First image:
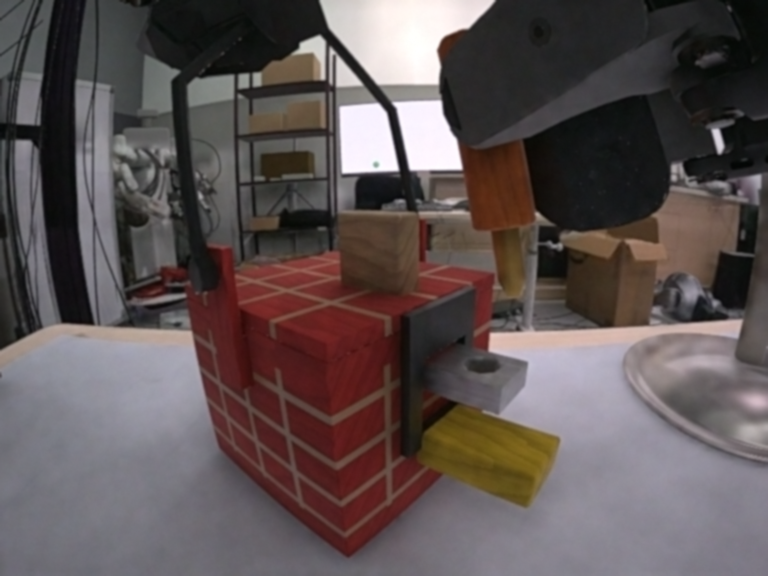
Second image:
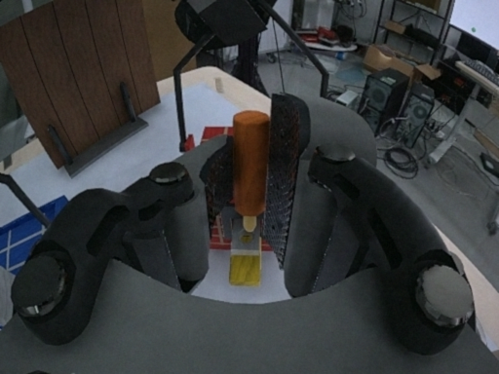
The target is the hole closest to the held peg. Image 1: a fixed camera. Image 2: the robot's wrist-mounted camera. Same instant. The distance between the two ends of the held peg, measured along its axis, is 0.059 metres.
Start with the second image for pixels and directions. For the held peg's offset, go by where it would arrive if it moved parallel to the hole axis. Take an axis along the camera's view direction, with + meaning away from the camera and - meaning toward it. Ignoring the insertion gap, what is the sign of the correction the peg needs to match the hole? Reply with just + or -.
+

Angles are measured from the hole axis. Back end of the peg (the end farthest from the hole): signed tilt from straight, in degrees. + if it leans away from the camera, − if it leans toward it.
11.3°

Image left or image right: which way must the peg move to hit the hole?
Image left

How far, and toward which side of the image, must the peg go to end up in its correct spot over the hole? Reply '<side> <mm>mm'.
left 1.9mm
